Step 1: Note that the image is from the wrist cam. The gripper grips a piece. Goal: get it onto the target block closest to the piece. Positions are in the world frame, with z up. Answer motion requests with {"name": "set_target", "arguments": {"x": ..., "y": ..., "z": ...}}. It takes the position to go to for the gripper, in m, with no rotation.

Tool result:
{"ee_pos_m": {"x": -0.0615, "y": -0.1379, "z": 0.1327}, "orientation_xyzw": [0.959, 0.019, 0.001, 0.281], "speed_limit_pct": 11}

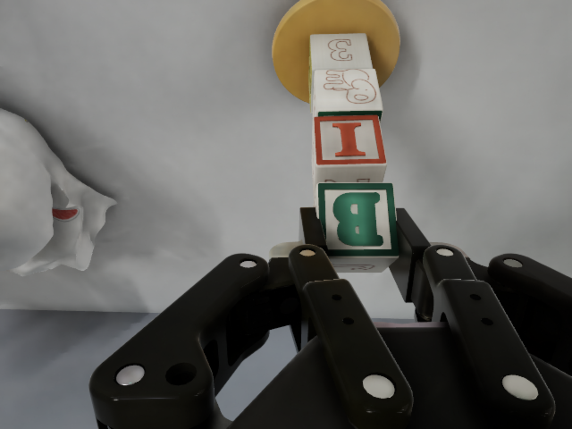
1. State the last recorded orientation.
[0.959, 0.019, 0.001, 0.281]
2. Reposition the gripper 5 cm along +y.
{"name": "set_target", "arguments": {"x": -0.0615, "y": -0.0879, "z": 0.1327}}
